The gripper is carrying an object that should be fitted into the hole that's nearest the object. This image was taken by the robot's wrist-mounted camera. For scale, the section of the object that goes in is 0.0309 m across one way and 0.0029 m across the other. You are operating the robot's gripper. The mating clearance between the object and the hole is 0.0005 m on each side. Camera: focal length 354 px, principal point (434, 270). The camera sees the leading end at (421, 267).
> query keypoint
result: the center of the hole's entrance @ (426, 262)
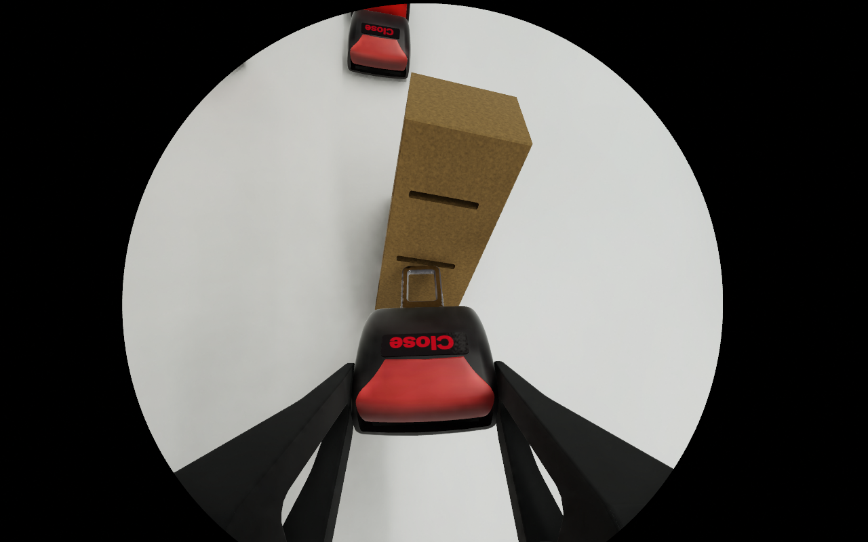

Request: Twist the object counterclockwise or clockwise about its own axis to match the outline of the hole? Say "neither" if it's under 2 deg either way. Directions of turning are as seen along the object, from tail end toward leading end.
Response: Clockwise

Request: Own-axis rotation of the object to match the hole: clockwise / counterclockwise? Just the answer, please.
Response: Clockwise

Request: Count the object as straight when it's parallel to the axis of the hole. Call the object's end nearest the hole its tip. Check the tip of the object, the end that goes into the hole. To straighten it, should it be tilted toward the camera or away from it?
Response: Toward the camera

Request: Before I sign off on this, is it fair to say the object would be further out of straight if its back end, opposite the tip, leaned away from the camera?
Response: No

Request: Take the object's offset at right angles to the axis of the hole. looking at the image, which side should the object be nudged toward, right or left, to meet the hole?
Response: right

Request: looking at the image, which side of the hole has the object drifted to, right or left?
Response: left

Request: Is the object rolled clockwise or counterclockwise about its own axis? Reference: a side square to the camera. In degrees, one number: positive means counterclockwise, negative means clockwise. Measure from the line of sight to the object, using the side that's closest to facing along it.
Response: 0

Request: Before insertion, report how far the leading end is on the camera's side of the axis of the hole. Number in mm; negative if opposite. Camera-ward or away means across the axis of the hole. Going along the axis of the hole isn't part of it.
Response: -1

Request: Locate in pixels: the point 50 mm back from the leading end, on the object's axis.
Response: (423, 337)

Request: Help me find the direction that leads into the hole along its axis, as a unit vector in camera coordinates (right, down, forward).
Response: [0.01, -0.75, 0.67]

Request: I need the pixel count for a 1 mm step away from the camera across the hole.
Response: 1.3

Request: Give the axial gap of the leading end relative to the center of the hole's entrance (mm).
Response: 3 mm

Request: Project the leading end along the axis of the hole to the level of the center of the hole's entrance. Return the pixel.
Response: (421, 263)

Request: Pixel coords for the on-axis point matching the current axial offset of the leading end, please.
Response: (425, 266)

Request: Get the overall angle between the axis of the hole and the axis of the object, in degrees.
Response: 12 deg
